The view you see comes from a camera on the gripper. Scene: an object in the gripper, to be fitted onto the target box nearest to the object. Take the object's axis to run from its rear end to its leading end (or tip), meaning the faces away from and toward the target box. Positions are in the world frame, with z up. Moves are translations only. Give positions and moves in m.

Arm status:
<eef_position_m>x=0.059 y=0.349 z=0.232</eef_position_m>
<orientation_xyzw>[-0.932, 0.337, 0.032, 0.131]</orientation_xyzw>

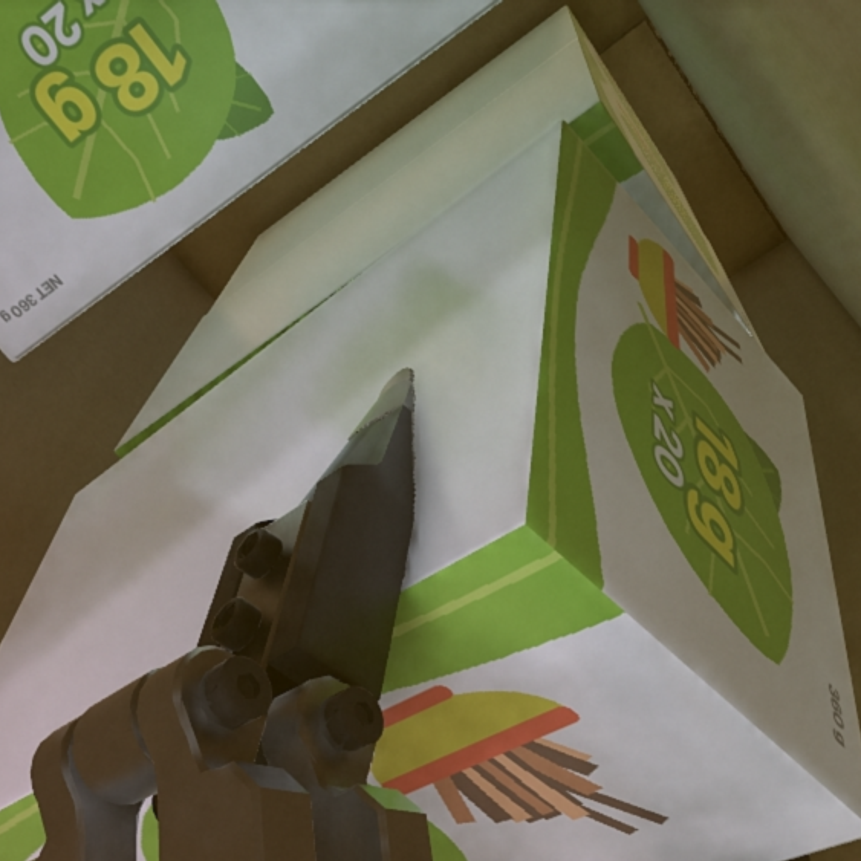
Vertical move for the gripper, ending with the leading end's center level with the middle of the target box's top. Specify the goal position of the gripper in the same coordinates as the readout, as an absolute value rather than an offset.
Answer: x=0.059 y=0.349 z=0.200
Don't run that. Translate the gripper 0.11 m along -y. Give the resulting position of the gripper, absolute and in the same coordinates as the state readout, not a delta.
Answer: x=0.059 y=0.239 z=0.232
